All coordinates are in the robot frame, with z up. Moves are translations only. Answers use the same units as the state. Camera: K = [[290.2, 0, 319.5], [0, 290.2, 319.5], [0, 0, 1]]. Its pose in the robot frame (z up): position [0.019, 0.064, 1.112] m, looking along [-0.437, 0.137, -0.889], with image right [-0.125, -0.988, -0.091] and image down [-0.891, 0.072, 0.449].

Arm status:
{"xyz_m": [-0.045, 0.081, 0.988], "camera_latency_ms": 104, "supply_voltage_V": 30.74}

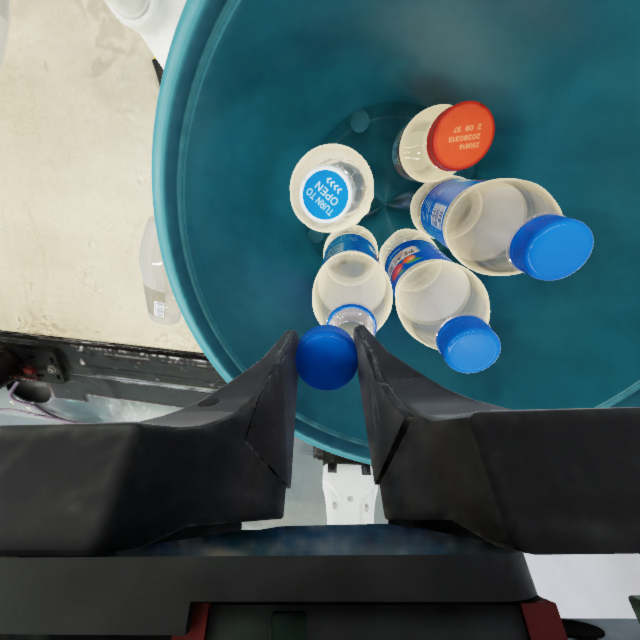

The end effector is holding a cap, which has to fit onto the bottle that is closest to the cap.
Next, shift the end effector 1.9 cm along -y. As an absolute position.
[-0.045, 0.062, 0.988]
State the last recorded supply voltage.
30.74 V
